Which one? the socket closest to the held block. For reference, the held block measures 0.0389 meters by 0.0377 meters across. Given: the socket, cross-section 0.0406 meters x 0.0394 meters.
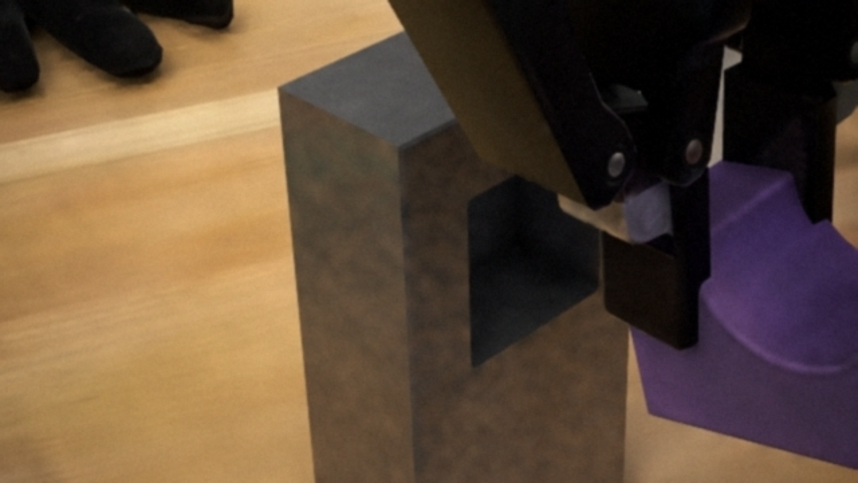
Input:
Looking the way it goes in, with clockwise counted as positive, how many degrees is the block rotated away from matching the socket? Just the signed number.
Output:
-1.8
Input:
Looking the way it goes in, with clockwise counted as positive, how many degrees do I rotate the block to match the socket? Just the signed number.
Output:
+1.8
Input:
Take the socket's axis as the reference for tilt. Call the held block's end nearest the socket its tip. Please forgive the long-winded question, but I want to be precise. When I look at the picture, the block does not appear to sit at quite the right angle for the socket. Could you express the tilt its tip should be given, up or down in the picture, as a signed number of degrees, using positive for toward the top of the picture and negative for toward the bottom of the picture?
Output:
+12.3°
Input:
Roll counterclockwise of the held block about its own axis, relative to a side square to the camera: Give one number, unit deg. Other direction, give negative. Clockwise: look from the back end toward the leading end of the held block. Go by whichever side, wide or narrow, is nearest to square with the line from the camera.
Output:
+33.4
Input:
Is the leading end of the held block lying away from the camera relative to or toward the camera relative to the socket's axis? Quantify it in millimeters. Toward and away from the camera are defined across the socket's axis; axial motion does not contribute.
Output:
2.0 mm away
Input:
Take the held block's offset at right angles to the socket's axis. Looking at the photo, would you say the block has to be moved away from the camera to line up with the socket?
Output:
No
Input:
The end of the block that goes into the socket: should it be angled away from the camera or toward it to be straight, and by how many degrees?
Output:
Toward the camera, 8.6°
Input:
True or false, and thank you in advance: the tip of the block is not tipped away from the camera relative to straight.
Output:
False
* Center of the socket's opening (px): [537, 248]
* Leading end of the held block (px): [687, 282]
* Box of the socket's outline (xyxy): [466, 127, 602, 370]
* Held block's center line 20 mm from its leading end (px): [773, 299]
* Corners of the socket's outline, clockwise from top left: [466, 200], [602, 127], [598, 290], [471, 370]
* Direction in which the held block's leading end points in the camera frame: [-0.68, -0.13, 0.72]
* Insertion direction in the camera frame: [-0.69, -0.37, 0.62]
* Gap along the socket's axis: 33.7 mm
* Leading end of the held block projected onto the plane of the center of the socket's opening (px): [558, 219]
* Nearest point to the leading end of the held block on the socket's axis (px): [665, 314]
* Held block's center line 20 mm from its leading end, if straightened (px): [772, 324]
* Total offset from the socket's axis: 7.6 mm
